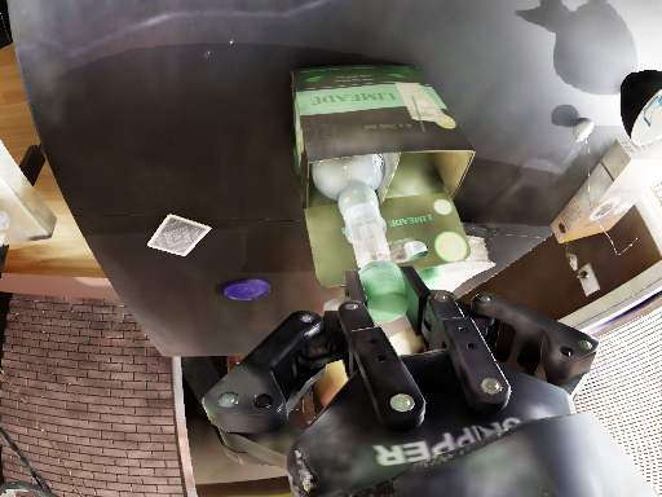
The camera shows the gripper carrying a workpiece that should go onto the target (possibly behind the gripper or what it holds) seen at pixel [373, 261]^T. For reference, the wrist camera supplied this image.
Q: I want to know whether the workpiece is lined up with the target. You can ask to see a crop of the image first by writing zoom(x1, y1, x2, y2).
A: zoom(310, 200, 440, 330)
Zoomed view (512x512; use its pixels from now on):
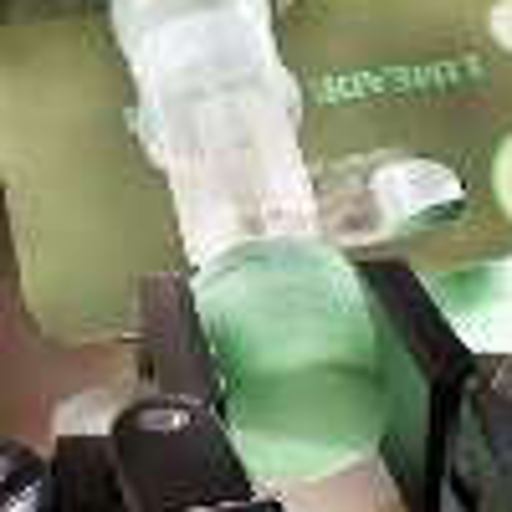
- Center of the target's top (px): (252, 239)
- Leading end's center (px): (268, 303)
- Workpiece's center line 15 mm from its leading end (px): (288, 383)
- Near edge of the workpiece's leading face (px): (252, 239)
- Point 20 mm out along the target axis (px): (285, 368)
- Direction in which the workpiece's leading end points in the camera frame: [-0.07, -0.64, 0.77]
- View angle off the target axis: 66.1°
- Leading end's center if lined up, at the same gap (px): (270, 307)
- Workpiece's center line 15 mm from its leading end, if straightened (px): (294, 403)

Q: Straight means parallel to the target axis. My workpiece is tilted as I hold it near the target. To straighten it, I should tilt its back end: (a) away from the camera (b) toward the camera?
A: a

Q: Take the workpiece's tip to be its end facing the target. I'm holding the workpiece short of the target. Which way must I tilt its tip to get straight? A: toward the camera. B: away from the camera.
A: A
